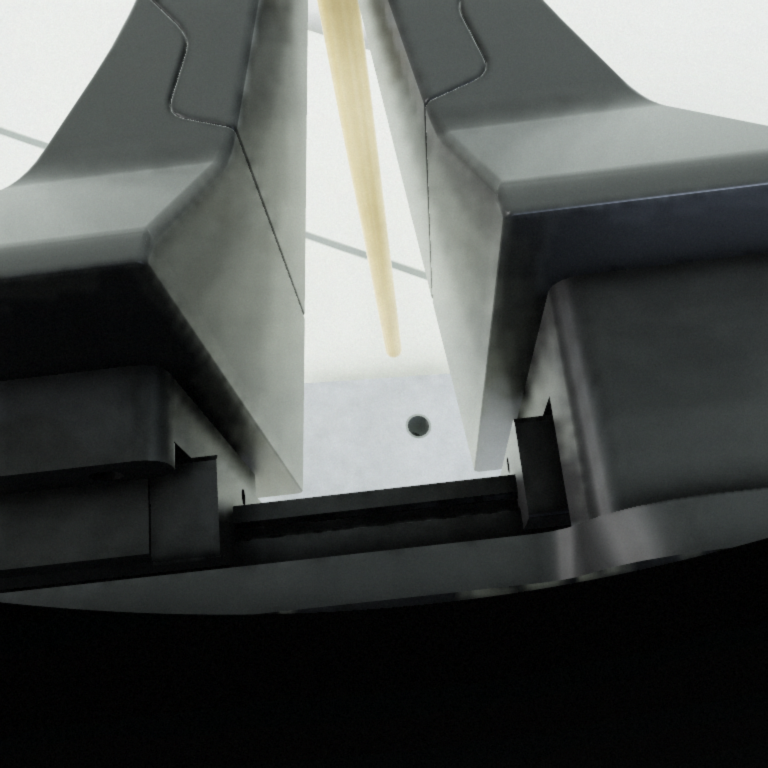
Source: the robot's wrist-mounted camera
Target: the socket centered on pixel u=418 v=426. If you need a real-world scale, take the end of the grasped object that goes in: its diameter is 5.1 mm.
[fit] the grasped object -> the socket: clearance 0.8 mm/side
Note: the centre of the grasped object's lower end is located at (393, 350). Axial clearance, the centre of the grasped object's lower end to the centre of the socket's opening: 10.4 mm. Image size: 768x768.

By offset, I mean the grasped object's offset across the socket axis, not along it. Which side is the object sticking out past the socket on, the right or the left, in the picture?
left
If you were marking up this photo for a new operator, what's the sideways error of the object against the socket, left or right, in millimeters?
Left, 14 mm
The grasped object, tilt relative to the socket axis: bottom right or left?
right
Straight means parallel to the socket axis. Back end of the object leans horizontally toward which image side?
Left
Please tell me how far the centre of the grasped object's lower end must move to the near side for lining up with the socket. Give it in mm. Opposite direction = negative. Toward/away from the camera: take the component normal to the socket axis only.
18
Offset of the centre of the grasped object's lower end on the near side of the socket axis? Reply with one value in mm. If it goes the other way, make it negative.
-18
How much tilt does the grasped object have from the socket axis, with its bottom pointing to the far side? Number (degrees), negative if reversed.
7
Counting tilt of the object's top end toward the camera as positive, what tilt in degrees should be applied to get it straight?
-7°
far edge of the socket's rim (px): (421, 416)
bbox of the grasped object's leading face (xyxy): [385, 342, 402, 358]
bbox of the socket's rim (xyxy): [407, 415, 429, 436]
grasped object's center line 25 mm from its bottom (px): (389, 323)
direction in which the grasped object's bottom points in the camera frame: [0.06, 0.27, 0.96]
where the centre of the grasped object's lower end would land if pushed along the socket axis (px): (391, 363)
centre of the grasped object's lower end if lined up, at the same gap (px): (422, 415)
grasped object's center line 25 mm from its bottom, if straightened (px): (401, 316)
